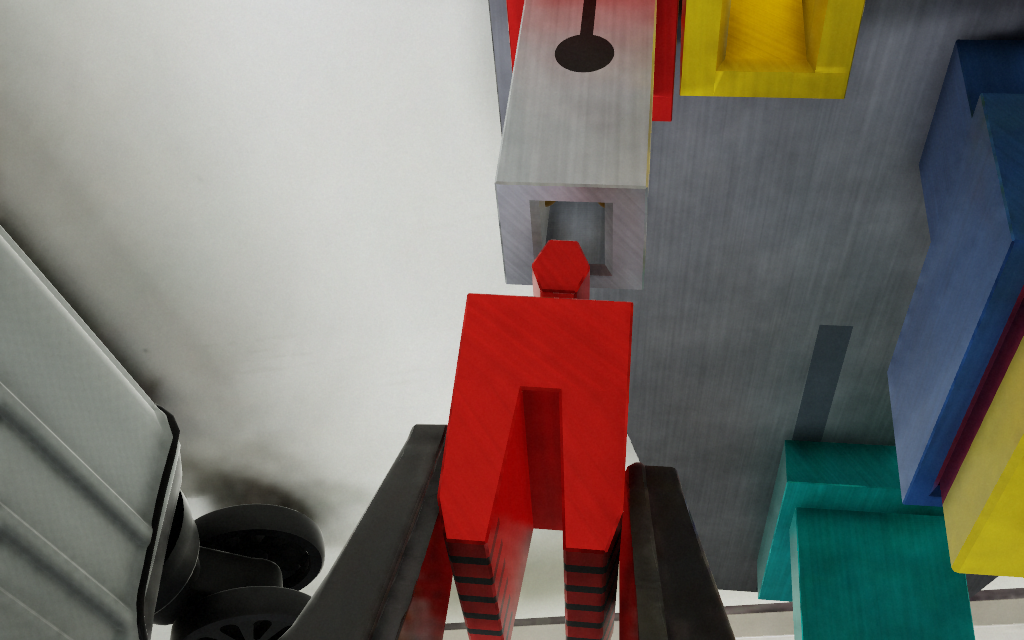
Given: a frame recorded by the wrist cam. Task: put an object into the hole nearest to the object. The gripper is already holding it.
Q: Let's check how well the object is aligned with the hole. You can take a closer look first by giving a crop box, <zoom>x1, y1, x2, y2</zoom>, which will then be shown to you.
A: <zoom>360, 150, 740, 530</zoom>
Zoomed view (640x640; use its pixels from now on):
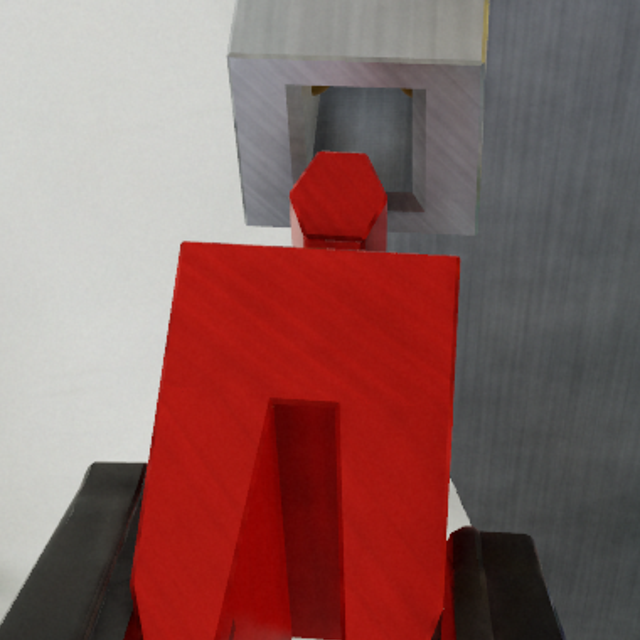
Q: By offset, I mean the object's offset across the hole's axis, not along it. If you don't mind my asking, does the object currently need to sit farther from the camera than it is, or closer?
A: closer
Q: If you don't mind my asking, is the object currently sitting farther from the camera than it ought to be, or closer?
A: farther
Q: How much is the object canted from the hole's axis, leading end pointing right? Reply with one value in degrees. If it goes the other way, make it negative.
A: -0.6
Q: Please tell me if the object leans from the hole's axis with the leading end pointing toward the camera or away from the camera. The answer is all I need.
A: toward
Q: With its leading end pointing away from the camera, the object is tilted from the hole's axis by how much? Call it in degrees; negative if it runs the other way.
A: -4.3
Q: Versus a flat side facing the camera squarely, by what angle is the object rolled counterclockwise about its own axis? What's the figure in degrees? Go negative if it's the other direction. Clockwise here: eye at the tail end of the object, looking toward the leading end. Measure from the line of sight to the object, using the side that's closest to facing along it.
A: 3.7
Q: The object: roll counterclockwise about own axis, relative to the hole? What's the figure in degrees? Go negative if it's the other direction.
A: -1.3
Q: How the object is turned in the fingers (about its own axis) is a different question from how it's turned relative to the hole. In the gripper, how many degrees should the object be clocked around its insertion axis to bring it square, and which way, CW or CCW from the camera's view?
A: 1.7° CW
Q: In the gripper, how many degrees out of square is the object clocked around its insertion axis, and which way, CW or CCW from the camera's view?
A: 1.7° CCW
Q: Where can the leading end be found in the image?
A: (343, 192)
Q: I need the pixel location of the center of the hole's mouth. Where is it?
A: (357, 150)
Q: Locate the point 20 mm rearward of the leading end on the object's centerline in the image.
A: (324, 394)
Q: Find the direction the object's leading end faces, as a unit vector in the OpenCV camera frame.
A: [0.10, -0.83, 0.55]
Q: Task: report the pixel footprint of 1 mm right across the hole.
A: 11.7
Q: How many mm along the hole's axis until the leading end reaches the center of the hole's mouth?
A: 3 mm
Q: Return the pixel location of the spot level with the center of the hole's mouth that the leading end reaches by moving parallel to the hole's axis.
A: (345, 168)
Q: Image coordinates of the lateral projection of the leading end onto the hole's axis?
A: (354, 175)
